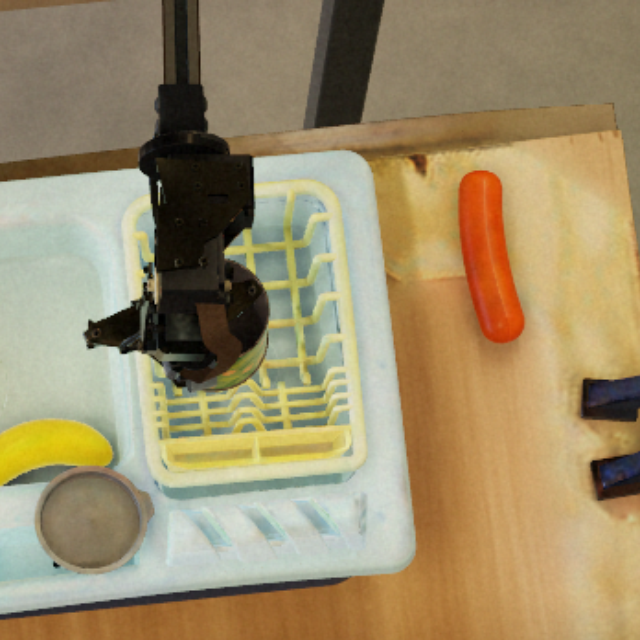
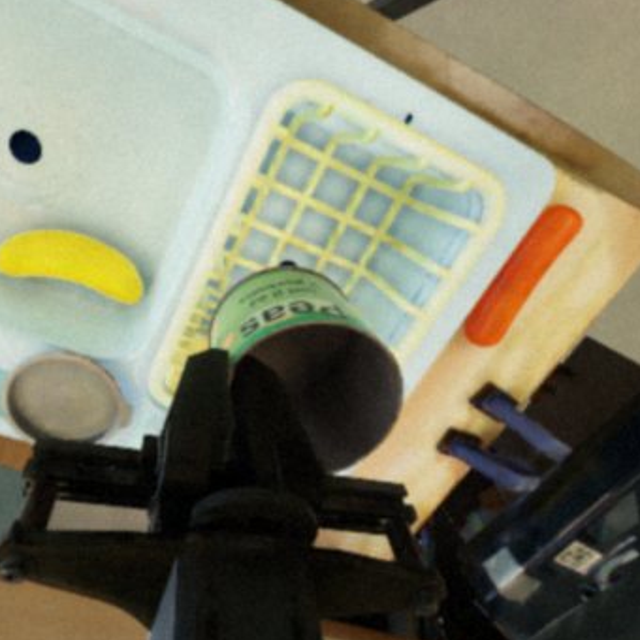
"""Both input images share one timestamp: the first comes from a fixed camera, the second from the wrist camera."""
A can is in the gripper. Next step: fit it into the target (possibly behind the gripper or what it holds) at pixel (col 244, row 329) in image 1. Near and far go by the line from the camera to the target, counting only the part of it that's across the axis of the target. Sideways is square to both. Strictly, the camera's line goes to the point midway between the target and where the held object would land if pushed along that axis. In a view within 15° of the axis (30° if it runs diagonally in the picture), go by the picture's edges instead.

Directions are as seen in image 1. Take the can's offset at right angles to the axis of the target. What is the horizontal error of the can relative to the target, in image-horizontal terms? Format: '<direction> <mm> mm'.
left 18.3 mm

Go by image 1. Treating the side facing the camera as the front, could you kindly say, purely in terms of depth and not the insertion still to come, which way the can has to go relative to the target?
Toward the back

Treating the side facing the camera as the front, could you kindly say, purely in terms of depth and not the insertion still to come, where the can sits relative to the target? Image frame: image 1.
In front of it
